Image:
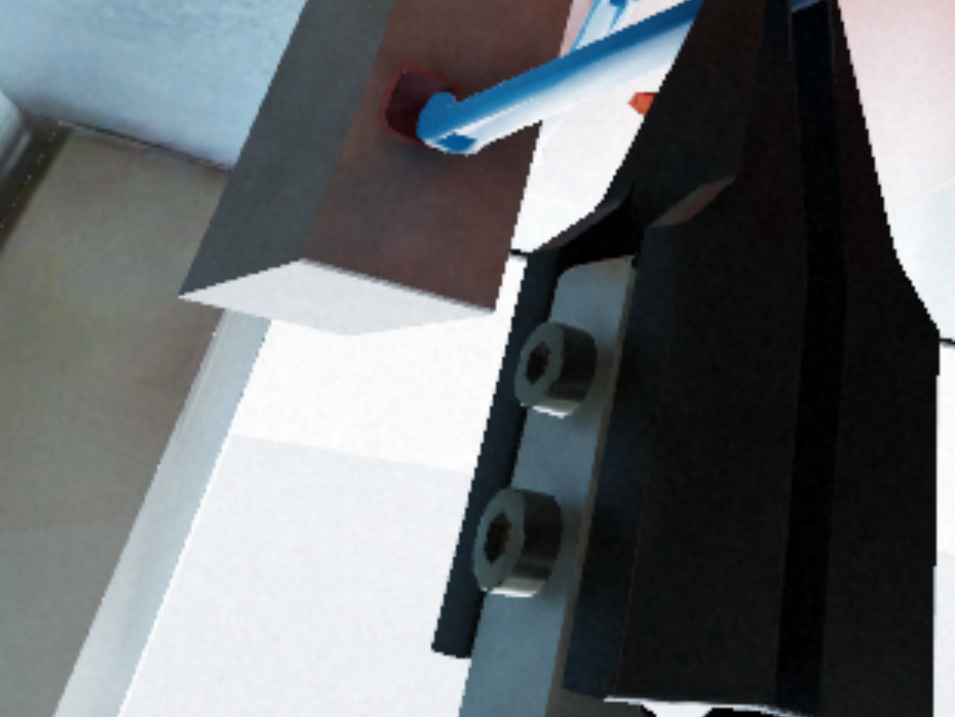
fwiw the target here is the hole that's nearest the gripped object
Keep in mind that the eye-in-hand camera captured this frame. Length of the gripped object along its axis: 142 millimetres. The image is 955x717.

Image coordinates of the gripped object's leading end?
x=440, y=131
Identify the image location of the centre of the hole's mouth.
x=421, y=107
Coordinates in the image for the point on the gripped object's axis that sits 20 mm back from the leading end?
x=523, y=87
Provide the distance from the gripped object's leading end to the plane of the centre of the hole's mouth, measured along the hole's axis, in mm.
1.3
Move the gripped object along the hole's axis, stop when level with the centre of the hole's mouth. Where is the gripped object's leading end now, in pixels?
x=436, y=133
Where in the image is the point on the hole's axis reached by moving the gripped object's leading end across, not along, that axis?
x=425, y=105
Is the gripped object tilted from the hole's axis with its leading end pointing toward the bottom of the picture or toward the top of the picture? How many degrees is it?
3 degrees down
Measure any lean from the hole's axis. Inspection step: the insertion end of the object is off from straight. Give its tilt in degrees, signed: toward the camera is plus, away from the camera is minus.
6°
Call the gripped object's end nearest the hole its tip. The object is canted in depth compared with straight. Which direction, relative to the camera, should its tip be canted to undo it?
Away from the camera
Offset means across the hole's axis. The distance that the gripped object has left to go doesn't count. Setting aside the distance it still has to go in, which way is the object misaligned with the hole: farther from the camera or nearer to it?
Farther
